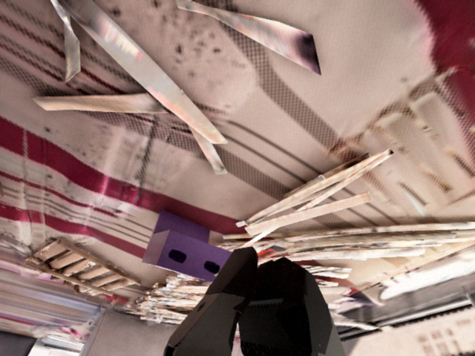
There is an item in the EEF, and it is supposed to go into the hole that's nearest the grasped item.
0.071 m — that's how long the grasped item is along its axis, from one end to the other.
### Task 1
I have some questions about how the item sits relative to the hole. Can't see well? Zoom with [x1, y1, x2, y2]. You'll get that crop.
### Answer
[170, 220, 270, 320]
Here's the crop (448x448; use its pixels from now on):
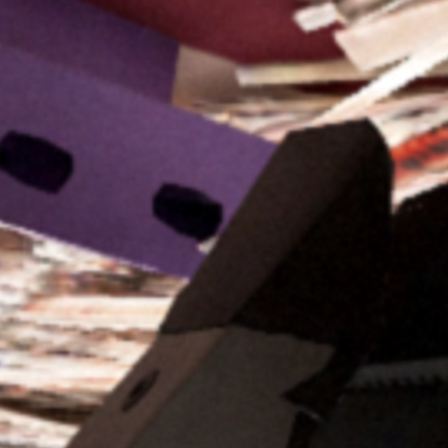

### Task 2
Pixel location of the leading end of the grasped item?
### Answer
(218, 253)

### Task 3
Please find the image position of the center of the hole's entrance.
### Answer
(187, 211)

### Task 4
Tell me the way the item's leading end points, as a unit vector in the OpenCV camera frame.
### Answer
[-0.42, 0.48, 0.77]

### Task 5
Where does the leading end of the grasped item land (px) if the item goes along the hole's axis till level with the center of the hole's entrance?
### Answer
(216, 252)

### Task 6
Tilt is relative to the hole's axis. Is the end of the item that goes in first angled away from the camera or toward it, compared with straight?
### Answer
away

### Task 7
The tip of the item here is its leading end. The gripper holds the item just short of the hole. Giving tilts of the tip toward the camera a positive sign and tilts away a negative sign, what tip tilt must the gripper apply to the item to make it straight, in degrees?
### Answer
+6°

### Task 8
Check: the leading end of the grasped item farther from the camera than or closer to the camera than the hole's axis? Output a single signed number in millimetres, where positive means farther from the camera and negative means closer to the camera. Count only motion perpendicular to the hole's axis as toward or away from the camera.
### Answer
+5.7

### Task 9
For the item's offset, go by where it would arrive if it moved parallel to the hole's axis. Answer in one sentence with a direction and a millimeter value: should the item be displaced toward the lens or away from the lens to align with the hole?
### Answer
It should be displaced 5.7 mm toward the lens.

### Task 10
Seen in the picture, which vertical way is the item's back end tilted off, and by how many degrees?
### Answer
Up, 13°

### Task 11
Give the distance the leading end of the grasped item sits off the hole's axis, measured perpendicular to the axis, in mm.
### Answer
7.4
